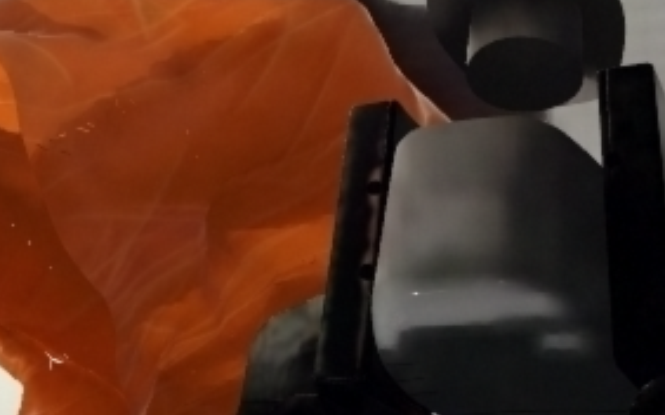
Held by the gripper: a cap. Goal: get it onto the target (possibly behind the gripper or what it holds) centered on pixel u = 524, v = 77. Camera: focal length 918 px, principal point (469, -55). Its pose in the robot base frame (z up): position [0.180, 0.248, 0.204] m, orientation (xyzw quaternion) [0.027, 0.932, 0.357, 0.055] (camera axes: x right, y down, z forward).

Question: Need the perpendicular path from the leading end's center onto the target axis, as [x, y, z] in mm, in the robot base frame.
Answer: [0.0, -1.6, 0.0]

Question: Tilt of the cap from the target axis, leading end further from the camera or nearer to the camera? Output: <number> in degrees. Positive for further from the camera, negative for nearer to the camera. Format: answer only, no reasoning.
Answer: -1

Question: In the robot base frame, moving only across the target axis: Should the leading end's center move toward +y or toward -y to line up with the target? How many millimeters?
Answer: 1.6 mm -y

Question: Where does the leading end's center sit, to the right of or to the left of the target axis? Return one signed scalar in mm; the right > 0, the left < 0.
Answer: 0.1

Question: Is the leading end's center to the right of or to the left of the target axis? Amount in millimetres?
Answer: 0.1 mm right

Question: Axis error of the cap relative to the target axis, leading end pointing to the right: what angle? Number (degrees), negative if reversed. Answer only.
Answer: 0

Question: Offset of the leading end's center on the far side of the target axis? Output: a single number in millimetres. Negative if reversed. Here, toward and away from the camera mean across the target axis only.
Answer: 1.6

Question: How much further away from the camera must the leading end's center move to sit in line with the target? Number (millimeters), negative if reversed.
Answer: -1.6

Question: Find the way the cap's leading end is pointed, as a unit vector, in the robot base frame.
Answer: [-0.01, -0.02, -1.00]

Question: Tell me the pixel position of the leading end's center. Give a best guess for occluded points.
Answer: (517, 218)

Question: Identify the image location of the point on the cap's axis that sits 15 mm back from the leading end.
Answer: (511, 327)

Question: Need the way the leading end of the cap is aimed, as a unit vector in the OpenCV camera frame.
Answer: [0.09, -0.68, 0.73]

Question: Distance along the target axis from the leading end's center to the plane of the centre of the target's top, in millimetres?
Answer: 23.3 mm

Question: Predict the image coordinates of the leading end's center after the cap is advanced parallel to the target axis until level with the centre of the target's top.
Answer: (524, 83)
